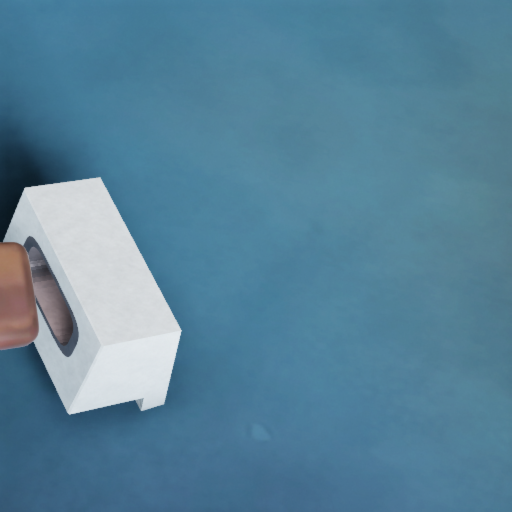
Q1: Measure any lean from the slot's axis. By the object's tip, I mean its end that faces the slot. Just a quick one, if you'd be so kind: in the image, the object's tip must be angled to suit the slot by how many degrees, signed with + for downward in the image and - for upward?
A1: -5°
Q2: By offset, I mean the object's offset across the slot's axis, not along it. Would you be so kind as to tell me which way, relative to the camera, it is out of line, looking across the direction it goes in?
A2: Toward the camera
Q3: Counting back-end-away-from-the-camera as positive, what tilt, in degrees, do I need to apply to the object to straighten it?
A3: -8 degrees
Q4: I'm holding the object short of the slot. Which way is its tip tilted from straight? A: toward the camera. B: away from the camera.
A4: A
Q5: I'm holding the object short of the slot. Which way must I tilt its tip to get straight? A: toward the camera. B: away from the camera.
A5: B
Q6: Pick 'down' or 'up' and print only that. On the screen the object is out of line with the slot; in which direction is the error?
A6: up
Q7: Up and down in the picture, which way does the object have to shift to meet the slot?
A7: Down
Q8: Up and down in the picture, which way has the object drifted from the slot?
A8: Up
